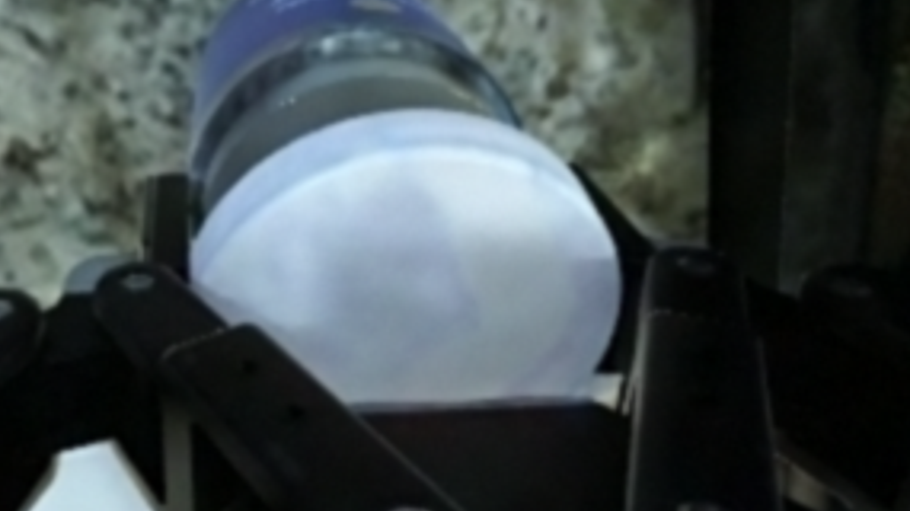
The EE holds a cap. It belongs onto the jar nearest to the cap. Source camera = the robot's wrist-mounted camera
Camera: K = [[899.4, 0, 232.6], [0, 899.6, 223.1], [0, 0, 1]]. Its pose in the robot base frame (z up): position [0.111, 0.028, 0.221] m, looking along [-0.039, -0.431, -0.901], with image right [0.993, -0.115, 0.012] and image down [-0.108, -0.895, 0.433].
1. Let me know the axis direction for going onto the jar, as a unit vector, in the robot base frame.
[0.00, 0.00, -1.00]
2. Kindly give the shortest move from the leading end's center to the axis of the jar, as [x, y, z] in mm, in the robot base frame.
[-0.8, 2.8, 0.0]
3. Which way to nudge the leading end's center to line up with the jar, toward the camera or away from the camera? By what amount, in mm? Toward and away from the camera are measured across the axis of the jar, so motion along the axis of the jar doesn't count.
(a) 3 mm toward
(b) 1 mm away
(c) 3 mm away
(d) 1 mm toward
a
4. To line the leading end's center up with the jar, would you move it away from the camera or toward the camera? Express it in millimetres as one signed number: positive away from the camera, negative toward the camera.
-3
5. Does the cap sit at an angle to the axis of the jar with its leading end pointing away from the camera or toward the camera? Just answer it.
Toward
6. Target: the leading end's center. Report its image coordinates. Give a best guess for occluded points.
[388, 293]
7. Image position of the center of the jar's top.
[368, 236]
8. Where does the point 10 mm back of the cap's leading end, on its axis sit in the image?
[400, 335]
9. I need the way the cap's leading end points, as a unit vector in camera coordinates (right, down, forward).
[-0.05, -0.56, 0.82]
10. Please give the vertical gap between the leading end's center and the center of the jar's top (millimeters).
15 mm
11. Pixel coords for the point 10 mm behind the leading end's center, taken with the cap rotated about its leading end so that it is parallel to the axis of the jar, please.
[399, 327]
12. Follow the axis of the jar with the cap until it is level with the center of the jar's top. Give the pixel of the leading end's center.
[374, 250]
